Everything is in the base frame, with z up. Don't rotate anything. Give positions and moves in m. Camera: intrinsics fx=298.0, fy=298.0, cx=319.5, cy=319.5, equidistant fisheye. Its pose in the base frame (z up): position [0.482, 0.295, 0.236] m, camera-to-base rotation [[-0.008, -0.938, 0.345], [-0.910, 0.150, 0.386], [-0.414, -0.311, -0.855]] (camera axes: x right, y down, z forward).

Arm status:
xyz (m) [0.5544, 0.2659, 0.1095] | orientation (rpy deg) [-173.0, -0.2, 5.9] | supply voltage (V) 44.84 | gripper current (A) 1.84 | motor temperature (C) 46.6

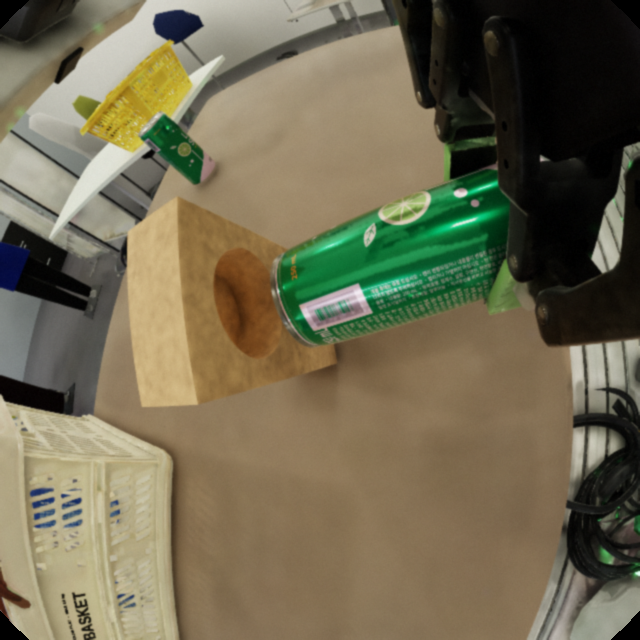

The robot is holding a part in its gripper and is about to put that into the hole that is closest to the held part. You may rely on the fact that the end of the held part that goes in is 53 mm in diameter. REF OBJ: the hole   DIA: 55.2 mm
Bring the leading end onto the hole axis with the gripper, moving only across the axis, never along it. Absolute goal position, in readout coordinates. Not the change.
[0.5504, 0.2656, 0.1277]
